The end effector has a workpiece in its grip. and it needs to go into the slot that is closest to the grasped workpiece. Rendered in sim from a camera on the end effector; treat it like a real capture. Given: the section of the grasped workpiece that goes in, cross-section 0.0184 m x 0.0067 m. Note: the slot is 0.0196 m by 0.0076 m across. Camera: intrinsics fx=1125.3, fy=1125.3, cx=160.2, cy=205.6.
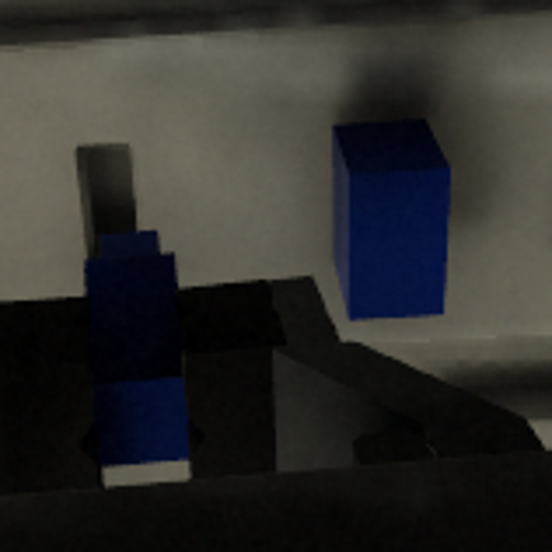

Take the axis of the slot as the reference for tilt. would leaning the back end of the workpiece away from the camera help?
yes
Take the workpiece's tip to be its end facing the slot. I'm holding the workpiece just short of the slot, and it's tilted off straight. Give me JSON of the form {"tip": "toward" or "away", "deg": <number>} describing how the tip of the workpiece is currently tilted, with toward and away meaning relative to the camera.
{"tip": "away", "deg": 4}
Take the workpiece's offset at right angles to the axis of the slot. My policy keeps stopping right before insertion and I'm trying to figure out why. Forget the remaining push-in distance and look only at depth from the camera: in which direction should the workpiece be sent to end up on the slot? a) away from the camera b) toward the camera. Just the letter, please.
a
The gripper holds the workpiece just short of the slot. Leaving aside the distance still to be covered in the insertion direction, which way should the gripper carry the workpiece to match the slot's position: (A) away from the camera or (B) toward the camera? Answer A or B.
A
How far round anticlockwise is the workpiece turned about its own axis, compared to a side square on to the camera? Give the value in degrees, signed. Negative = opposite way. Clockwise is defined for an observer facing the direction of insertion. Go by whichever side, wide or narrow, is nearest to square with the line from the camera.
2
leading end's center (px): (135, 302)
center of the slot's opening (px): (109, 208)
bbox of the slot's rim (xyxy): [74, 142, 141, 271]
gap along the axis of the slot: 25.3 mm
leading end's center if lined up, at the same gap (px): (97, 304)
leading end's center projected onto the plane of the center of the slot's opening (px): (141, 206)
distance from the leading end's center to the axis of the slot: 4.6 mm
